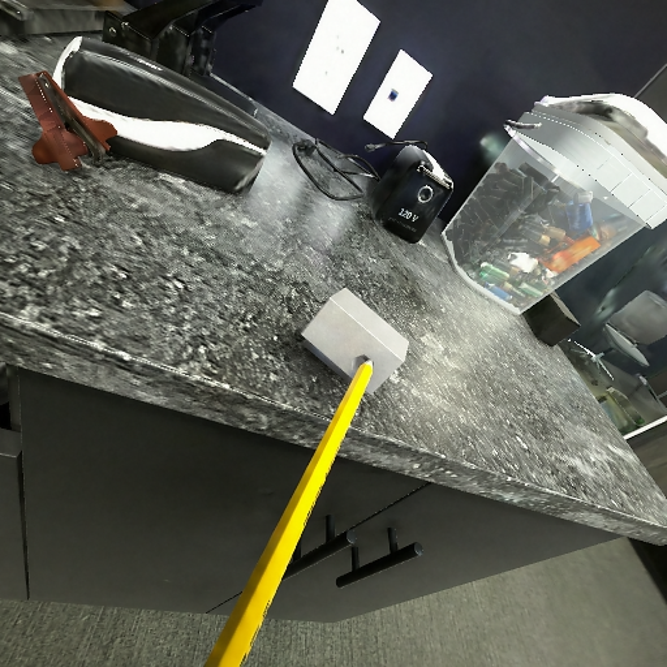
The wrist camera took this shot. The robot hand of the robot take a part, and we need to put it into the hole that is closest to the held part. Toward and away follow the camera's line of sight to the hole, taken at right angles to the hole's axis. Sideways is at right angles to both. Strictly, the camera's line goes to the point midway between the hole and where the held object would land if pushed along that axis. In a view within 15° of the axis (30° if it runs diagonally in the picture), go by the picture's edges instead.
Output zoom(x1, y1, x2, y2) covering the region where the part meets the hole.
zoom(300, 270, 440, 410)
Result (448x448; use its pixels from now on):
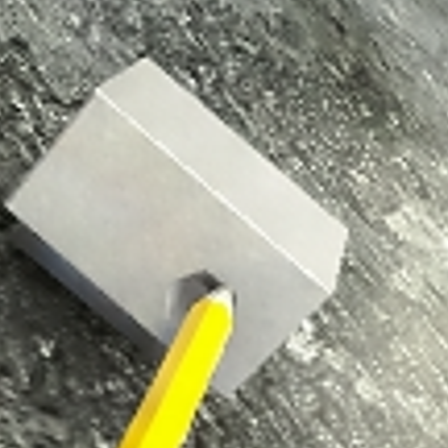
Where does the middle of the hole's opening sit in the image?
(199, 306)
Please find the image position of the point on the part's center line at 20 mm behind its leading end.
(197, 348)
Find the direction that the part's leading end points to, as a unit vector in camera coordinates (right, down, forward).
[0.32, -0.41, 0.85]
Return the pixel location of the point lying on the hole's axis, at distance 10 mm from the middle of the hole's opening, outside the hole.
(187, 328)
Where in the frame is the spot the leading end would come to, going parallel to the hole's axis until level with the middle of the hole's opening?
(228, 283)
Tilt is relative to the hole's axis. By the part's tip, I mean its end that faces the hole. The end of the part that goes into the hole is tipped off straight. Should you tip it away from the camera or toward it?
away
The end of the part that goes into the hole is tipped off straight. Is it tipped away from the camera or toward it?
toward
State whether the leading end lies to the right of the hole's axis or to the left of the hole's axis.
Right
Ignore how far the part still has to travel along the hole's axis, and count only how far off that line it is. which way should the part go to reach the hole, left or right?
left
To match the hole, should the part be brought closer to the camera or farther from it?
Farther
